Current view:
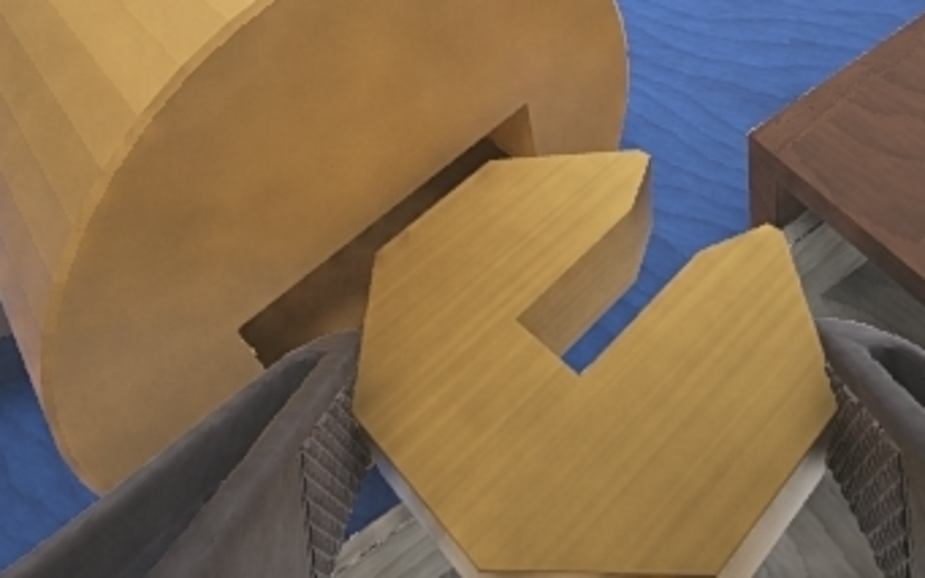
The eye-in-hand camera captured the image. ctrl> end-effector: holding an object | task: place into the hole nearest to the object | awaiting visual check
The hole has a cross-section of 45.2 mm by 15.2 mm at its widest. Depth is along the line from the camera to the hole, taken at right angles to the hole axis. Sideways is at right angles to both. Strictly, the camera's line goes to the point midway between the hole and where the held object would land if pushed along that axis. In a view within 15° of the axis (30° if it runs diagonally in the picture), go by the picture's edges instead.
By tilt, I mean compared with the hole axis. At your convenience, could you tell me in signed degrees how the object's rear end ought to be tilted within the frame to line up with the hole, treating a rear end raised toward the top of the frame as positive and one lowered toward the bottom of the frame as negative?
-2°
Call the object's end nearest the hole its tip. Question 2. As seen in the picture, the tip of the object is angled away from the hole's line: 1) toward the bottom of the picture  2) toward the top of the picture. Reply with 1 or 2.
1
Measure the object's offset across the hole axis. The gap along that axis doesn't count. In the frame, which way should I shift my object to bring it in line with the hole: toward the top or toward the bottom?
bottom
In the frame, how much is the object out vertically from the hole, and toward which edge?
3 mm, toward the top edge
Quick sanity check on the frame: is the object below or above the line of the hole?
Above
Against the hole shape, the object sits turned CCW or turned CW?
CW
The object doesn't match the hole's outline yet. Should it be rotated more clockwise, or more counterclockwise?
It should be rotated more counterclockwise.
